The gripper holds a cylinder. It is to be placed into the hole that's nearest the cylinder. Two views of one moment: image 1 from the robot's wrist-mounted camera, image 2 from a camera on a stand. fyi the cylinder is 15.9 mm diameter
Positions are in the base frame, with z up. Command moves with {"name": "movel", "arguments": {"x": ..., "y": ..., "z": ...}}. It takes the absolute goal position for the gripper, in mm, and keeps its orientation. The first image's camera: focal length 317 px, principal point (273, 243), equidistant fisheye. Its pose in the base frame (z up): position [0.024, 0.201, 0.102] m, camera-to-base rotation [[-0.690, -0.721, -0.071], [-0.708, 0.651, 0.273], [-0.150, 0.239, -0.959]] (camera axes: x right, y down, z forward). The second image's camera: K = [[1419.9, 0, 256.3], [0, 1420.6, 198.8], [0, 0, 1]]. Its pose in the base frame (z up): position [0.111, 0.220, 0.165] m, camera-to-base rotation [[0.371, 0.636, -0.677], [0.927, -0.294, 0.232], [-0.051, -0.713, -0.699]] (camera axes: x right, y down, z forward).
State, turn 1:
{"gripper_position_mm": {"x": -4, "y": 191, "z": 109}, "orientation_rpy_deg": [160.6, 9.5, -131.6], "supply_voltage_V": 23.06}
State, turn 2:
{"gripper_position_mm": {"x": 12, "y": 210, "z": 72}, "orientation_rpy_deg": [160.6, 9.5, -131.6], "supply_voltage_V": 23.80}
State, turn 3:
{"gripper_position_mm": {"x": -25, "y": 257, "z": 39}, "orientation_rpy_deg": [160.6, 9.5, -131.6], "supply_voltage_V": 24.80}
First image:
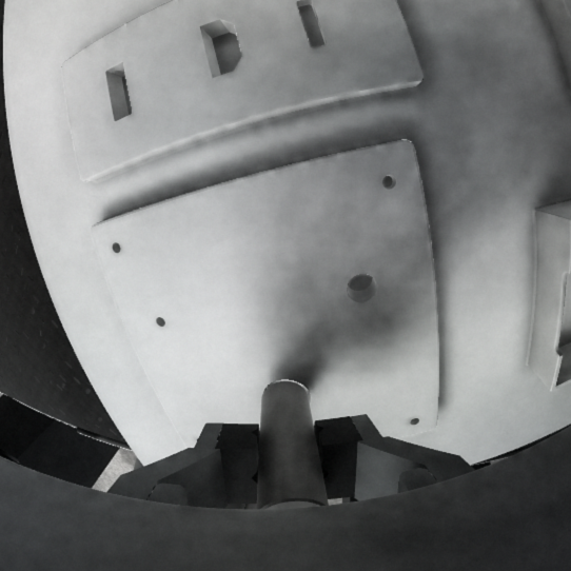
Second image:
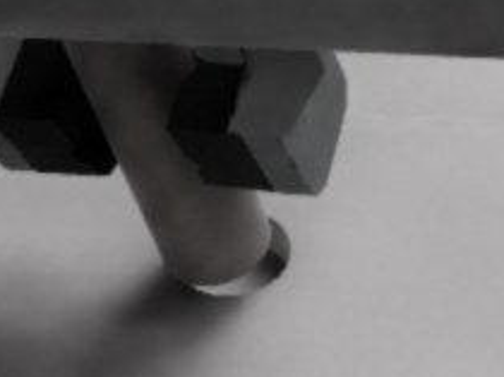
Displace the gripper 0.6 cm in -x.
{"name": "movel", "arguments": {"x": -31, "y": 257, "z": 39}}
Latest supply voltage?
24.80 V
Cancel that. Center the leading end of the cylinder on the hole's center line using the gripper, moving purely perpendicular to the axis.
{"name": "movel", "arguments": {"x": -28, "y": 260, "z": 39}}
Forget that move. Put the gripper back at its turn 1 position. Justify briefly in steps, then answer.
Now at {"x": -25, "y": 257, "z": 39}
Move by {"x": 21, "y": -66, "z": 70}
x: -25 + 21 = -4
y: 257 - 66 = 191
z: 39 + 70 = 109
Answer: {"name": "movel", "arguments": {"x": -4, "y": 191, "z": 109}}
